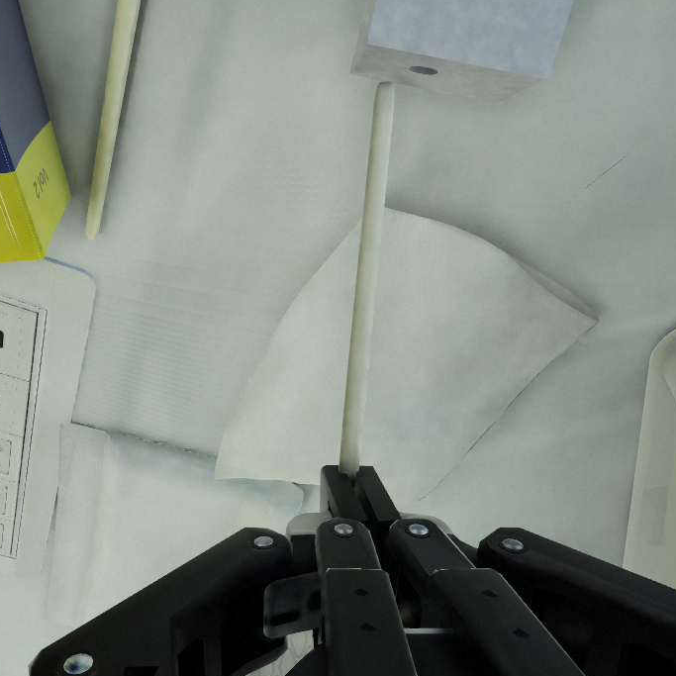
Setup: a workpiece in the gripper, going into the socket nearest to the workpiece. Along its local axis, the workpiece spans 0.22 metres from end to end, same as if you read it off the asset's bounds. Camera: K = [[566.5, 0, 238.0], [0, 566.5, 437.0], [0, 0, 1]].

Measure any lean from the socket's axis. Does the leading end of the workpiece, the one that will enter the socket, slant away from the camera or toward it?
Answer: toward
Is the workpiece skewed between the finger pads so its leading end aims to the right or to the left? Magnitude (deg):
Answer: 0°
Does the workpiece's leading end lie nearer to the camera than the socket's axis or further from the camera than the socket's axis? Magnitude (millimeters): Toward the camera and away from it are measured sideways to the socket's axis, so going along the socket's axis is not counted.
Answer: further, 1.7 mm
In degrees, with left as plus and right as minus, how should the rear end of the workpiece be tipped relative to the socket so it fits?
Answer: +9°
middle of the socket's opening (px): (423, 70)
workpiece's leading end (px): (385, 82)
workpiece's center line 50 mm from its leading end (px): (364, 313)
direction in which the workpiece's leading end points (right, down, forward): [0.00, -0.90, -0.43]
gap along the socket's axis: 2.7 mm
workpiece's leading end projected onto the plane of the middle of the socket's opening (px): (389, 67)
